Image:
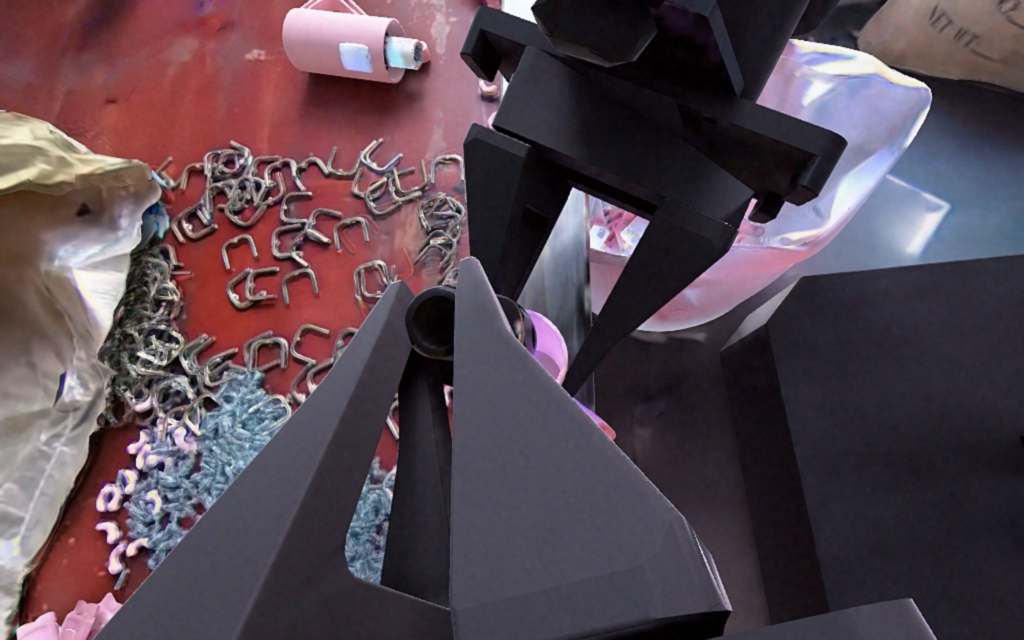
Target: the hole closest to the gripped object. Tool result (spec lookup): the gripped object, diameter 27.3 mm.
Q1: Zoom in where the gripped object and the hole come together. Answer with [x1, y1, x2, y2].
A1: [400, 230, 620, 450]
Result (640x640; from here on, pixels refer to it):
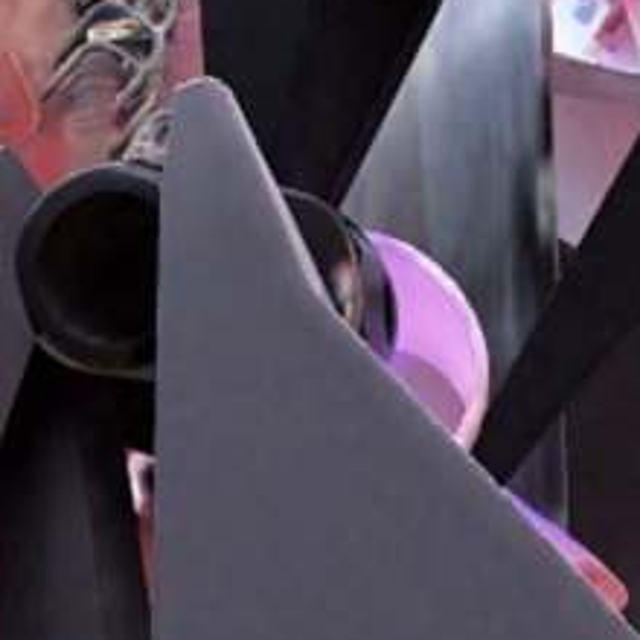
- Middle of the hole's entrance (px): x=340, y=370
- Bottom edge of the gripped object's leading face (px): x=272, y=456
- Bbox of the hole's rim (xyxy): [210, 243, 472, 502]
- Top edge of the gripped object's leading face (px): x=267, y=194
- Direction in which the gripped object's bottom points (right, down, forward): [0.17, 0.12, 0.98]
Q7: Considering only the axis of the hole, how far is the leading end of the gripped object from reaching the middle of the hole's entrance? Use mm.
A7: Hard to tell when looking along the axis: roughly 0 to 8 mm. A look from the side would settle it.
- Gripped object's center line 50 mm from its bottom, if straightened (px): x=166, y=171
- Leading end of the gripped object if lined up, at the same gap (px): x=336, y=363
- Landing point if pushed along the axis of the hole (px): x=275, y=331
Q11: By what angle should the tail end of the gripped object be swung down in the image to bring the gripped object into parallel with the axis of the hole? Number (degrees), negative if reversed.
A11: -8
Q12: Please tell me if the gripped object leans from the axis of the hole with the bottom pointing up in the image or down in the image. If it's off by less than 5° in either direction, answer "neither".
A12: Up
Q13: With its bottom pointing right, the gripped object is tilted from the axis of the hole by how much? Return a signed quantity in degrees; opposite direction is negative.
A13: 4
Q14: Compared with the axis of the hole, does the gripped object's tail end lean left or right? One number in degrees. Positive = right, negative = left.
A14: -4
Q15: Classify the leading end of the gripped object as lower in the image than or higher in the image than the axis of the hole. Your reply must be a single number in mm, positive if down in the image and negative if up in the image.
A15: -4
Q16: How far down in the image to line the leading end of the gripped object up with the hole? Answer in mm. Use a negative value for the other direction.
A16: 4
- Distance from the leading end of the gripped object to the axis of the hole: 8 mm
